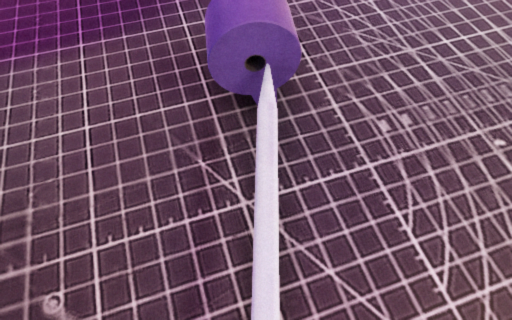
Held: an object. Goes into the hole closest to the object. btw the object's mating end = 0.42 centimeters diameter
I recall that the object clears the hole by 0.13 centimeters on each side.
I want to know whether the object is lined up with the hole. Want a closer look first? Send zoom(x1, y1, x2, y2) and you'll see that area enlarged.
zoom(210, 40, 320, 150)
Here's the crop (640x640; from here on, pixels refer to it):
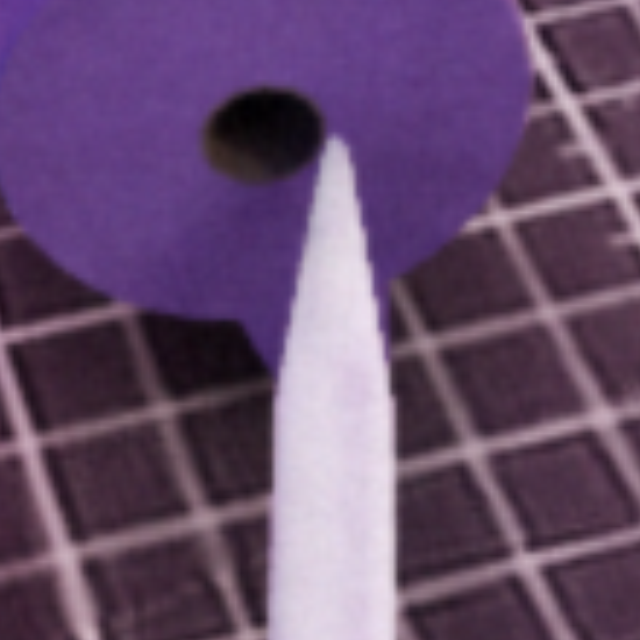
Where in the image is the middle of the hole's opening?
(263, 136)
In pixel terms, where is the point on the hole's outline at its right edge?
(321, 123)
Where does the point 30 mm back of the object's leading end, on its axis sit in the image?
(332, 592)
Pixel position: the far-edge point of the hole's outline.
(272, 178)
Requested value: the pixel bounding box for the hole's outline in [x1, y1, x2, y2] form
[206, 89, 320, 180]
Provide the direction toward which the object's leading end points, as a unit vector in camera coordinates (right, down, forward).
[0.02, -0.90, 0.44]
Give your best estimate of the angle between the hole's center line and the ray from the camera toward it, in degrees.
43.4°
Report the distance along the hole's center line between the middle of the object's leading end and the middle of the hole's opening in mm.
0.8 mm
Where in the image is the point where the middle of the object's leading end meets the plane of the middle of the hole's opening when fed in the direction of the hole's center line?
(333, 132)
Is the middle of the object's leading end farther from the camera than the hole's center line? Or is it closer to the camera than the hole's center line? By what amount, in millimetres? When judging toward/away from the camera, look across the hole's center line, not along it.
Farther, 0.9 mm
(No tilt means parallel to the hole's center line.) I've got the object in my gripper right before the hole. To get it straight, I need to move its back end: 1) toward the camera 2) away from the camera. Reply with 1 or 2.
1
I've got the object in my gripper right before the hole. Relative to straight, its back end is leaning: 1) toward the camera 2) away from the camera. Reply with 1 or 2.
2
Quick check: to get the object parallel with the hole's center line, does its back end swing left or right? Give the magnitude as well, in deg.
Right, 9.1°
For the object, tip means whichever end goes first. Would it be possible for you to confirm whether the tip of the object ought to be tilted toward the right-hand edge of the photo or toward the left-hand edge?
It ought to be tilted toward the left-hand edge.
